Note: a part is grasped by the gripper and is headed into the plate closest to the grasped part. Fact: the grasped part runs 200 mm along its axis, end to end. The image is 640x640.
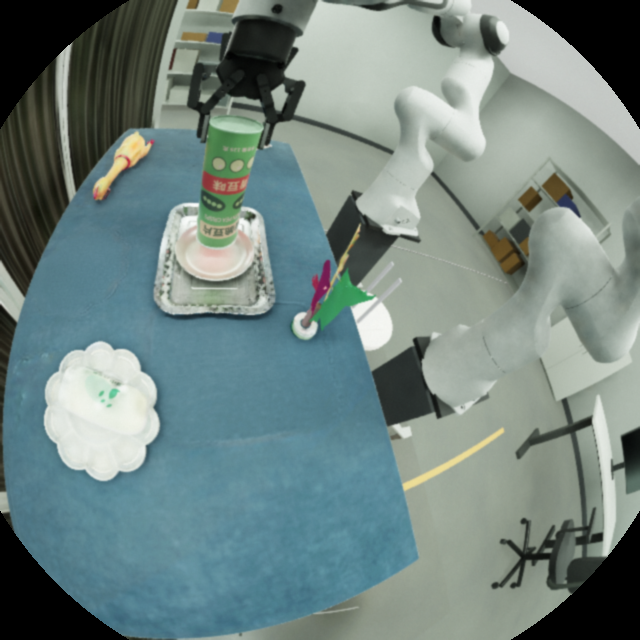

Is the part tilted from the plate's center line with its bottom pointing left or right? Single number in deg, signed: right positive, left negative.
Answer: 1

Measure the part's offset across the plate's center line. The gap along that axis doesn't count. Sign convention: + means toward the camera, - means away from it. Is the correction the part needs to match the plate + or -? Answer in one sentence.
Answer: The correction is +.

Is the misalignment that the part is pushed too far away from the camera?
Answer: Yes
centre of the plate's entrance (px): [215, 247]
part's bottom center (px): [216, 235]
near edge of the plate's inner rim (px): [211, 278]
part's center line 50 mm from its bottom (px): [219, 212]
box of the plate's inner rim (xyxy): [176, 222, 252, 278]
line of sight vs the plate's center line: 45°
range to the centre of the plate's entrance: 45.1 cm
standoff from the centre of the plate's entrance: 11.5 mm
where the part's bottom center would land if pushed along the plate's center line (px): [215, 240]
